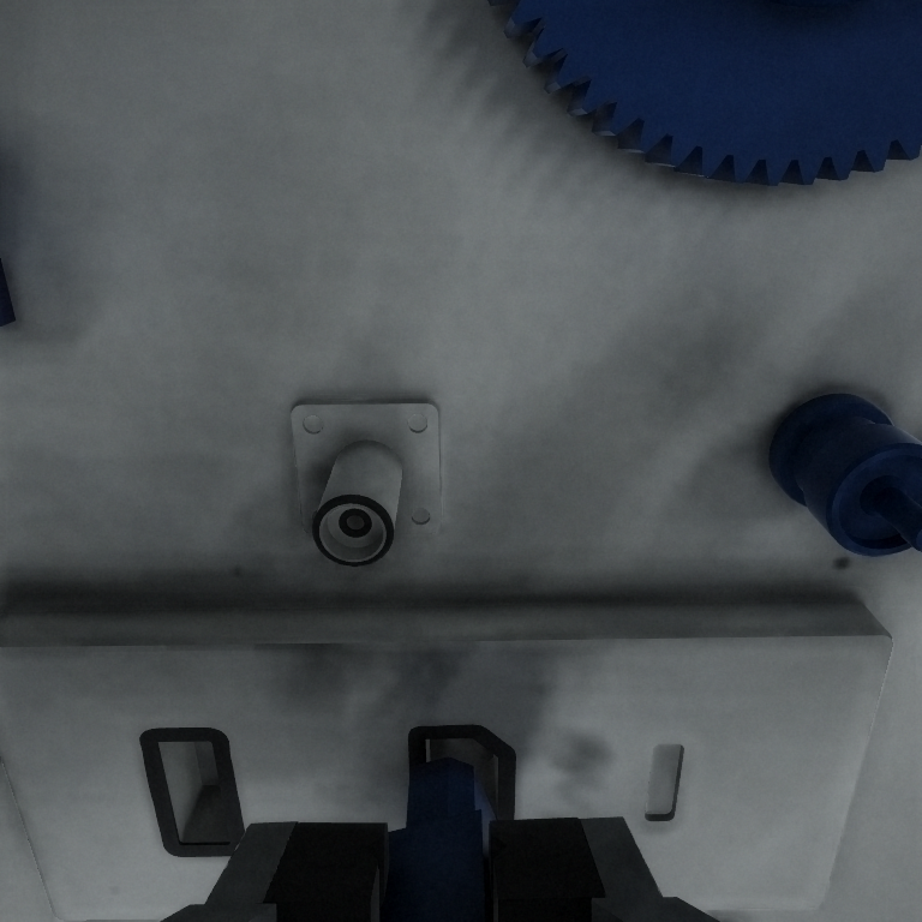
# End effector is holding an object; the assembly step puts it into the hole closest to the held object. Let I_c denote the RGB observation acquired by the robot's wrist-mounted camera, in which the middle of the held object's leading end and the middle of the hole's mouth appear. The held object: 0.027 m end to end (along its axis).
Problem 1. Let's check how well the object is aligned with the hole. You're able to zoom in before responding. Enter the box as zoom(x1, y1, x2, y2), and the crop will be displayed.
zoom(280, 612, 590, 922)
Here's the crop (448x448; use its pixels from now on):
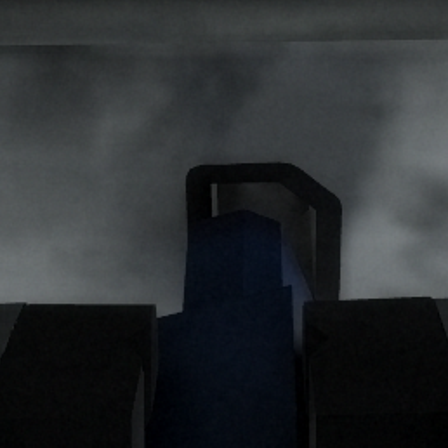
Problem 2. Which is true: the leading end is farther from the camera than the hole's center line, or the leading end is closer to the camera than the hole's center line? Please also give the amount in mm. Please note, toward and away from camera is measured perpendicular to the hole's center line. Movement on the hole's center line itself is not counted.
0 mm
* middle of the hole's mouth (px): (264, 257)
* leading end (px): (260, 279)
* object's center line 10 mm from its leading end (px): (261, 377)
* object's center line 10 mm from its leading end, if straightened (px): (261, 377)
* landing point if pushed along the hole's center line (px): (260, 260)
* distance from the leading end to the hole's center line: 1 mm
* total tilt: 0°
